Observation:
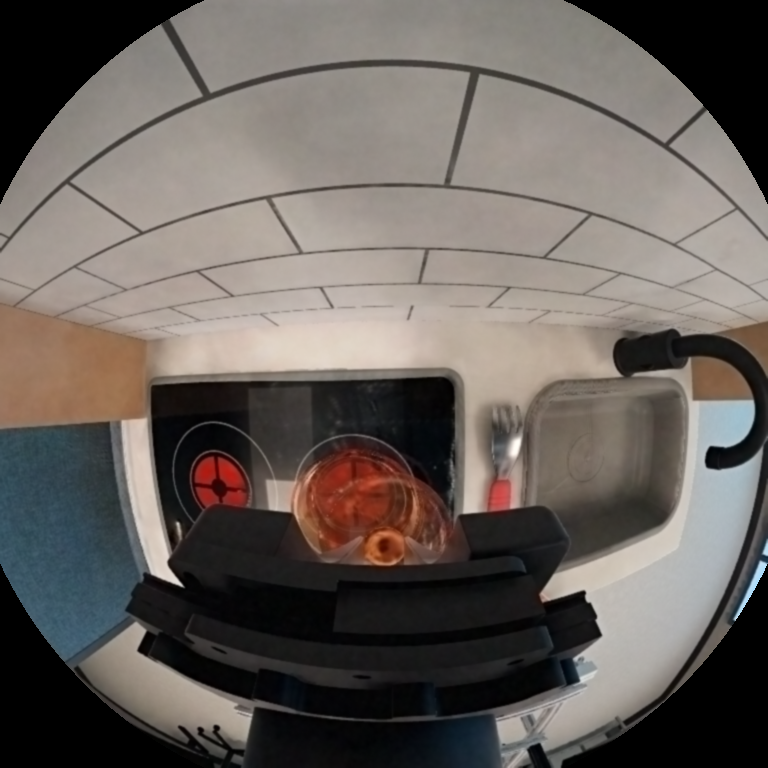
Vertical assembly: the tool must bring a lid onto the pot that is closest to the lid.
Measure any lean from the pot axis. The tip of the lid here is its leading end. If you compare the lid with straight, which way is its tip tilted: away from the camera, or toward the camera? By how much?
Away from the camera, 11 degrees
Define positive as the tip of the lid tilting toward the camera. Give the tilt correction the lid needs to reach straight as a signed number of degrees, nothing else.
11
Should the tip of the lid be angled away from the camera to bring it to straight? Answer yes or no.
no
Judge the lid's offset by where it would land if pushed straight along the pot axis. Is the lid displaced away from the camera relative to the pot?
Yes
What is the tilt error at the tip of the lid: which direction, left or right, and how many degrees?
Right, 2°
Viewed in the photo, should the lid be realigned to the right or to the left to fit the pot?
Left
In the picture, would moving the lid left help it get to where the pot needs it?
Yes
